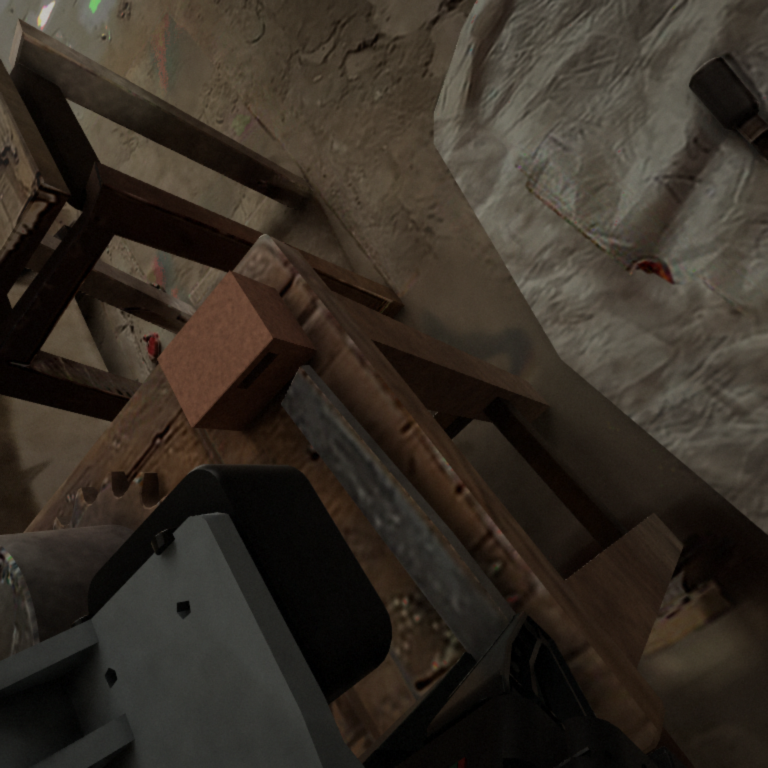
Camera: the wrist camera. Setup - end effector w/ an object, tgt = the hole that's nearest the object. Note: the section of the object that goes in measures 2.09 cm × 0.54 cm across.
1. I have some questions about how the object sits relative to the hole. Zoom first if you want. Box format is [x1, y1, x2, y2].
[180, 250, 490, 560]
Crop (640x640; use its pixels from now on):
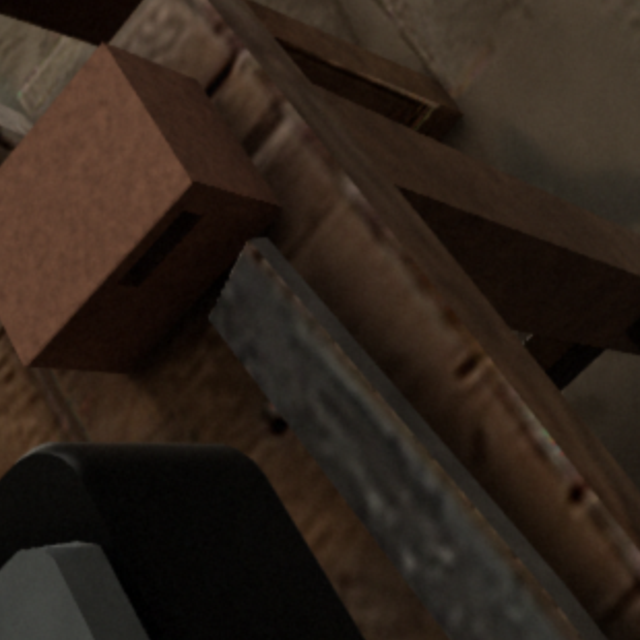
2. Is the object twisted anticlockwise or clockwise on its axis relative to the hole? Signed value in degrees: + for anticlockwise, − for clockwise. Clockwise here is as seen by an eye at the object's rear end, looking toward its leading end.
13.9
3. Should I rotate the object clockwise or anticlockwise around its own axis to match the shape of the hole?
clockwise
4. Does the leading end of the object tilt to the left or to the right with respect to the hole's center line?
left
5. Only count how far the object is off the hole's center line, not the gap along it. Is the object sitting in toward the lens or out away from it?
in
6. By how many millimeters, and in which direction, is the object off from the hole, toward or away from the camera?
1.4 mm toward the camera
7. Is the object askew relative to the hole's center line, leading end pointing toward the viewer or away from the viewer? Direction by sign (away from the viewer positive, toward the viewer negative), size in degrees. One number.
-1.3
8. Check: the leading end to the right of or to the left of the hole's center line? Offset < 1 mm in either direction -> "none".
right
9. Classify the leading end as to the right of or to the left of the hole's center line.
right
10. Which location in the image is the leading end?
(235, 274)
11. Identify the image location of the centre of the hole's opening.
(160, 249)
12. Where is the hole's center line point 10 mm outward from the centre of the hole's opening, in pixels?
(182, 286)
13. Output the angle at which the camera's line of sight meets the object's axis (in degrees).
61.6°
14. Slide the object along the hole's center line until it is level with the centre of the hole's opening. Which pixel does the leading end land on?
(201, 221)
